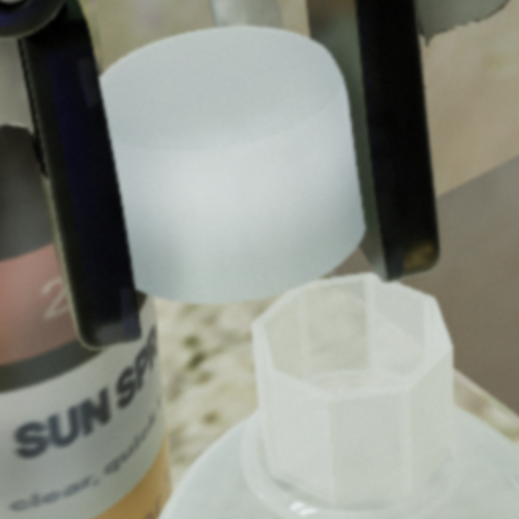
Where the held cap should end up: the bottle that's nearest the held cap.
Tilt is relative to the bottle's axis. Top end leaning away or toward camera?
away
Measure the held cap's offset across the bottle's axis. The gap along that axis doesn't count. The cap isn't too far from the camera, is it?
No, it isn't.
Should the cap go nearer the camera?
No
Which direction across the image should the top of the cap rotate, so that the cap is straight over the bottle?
Right
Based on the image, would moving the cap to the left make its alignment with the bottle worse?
Yes
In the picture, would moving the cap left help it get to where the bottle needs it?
No
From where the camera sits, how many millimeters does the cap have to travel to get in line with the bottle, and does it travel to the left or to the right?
12 mm, to the right
